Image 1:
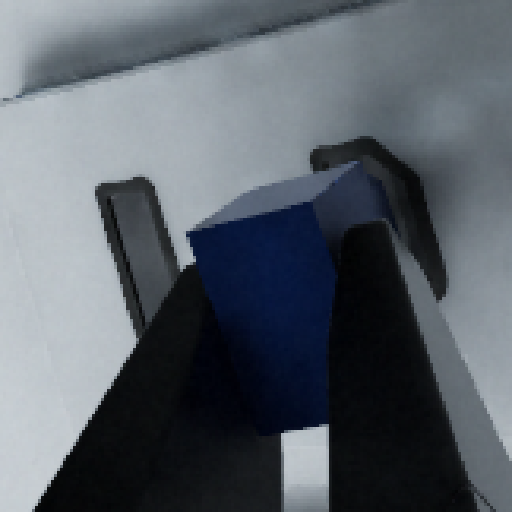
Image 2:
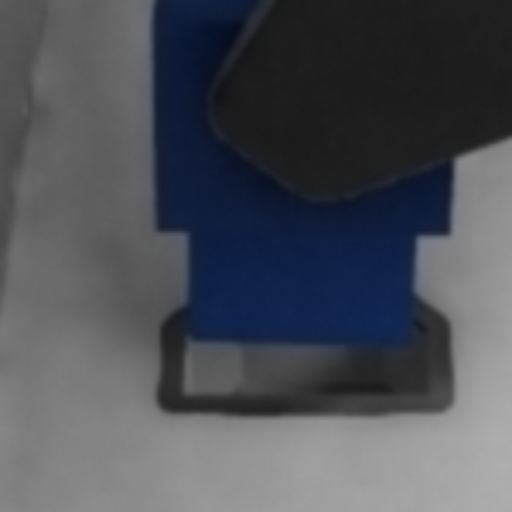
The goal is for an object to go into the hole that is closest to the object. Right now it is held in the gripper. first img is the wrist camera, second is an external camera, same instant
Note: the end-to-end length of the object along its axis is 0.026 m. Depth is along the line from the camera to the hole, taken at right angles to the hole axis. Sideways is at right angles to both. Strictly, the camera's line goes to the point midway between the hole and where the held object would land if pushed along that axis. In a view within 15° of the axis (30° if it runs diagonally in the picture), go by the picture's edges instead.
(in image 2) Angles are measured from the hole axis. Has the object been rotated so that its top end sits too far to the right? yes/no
yes
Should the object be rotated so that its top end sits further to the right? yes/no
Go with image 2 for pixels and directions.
no
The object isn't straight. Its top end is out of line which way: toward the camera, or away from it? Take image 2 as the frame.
away
